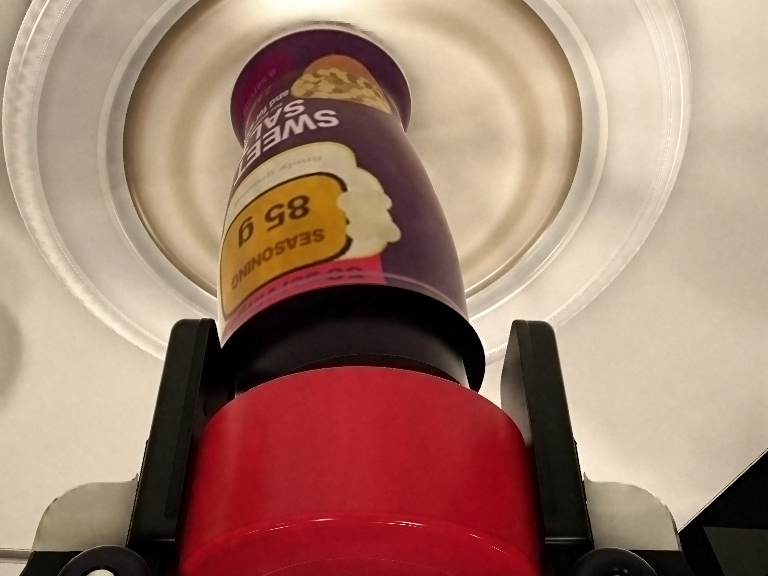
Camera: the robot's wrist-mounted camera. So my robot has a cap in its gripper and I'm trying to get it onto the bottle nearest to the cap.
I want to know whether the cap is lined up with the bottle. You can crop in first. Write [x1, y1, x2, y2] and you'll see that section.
[120, 106, 590, 576]
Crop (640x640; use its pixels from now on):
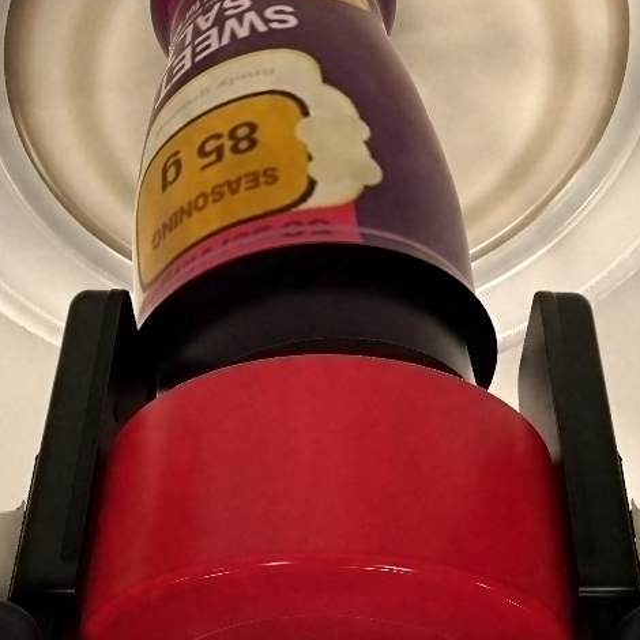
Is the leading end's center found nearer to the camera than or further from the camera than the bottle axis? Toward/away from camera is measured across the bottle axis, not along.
Nearer
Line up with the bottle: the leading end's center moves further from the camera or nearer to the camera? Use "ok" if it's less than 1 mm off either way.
Further
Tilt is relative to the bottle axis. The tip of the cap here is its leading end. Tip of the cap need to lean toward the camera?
No
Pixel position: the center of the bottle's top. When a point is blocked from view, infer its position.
x=321, y=447
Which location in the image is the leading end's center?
x=331, y=486
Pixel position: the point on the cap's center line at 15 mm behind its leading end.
x=328, y=615
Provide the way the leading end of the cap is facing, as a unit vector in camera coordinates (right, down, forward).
[0.00, -0.73, 0.68]
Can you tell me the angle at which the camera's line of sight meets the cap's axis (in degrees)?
59°
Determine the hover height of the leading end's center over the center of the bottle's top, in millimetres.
12.9 mm
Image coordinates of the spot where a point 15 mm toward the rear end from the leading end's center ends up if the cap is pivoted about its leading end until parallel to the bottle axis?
x=345, y=610
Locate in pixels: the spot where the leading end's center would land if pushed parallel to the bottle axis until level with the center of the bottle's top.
x=321, y=396
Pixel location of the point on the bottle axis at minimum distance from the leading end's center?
x=331, y=535
